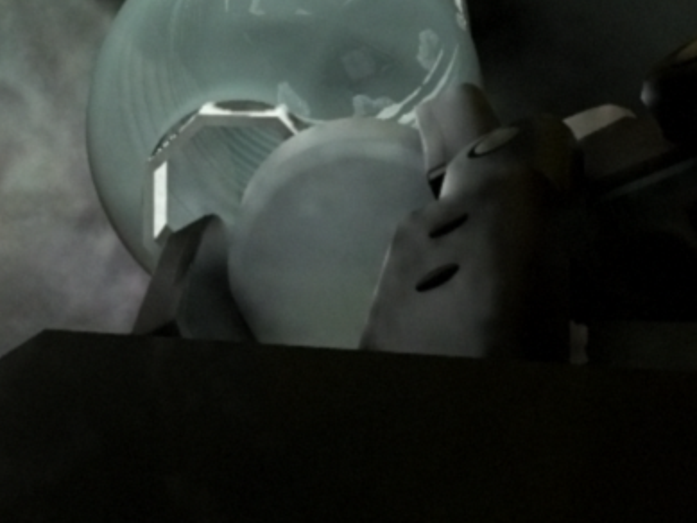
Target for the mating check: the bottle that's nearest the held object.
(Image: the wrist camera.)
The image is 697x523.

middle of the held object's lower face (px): (363, 241)
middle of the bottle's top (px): (237, 210)
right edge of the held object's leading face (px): (493, 245)
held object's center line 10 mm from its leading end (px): (362, 269)
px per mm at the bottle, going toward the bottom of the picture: 8.3
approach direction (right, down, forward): [0.15, -0.05, 0.99]
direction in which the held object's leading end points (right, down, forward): [0.12, -0.09, 0.99]
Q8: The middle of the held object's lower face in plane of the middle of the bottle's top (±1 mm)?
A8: no
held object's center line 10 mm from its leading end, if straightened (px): (360, 265)
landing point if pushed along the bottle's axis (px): (364, 232)
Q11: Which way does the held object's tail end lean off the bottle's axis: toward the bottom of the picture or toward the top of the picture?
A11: down
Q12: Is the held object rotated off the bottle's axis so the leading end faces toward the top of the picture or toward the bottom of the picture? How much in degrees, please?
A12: up, 2.5°
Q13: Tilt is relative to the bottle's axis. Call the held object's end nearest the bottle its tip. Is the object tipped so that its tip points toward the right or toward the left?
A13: Its tip points toward the left.
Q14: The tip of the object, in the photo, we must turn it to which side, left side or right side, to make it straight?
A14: right
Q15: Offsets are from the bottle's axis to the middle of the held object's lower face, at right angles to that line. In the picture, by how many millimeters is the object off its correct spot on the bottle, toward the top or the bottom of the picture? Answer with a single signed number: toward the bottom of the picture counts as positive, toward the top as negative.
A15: +2.1 mm
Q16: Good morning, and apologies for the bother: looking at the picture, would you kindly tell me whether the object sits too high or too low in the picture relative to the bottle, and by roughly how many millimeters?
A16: Too low, by 2.1 mm
